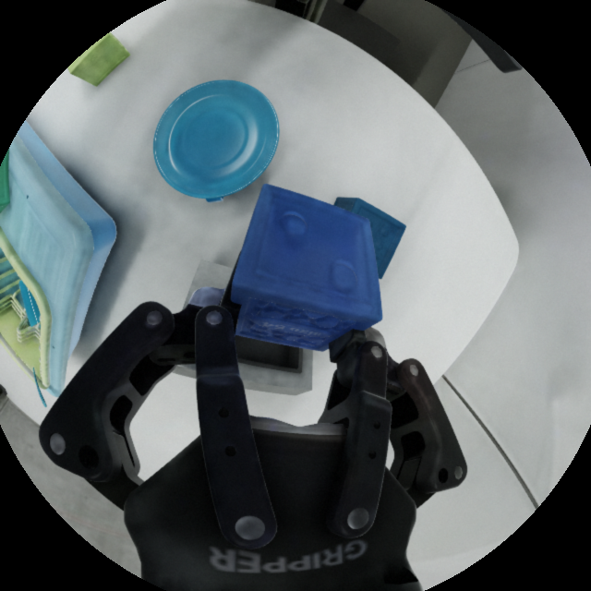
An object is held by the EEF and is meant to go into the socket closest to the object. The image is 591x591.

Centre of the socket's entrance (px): [265, 326]
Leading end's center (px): [283, 299]
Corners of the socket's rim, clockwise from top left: [236, 286], [300, 303], [298, 369], [221, 354]
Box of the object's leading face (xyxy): [227, 251, 326, 352]
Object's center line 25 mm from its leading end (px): [296, 277]
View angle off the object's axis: 29°
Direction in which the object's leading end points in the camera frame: [-0.31, 0.43, 0.85]
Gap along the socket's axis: 40 mm
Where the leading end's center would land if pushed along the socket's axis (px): [263, 327]
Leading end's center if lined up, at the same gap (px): [284, 299]
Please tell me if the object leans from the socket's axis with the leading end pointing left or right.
Right
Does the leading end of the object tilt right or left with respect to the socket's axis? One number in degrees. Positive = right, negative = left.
5
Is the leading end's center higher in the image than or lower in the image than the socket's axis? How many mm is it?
0 mm
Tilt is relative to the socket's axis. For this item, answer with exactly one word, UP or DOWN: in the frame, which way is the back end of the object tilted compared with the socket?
DOWN
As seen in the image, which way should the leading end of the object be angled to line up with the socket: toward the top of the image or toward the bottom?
bottom
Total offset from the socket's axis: 1 mm
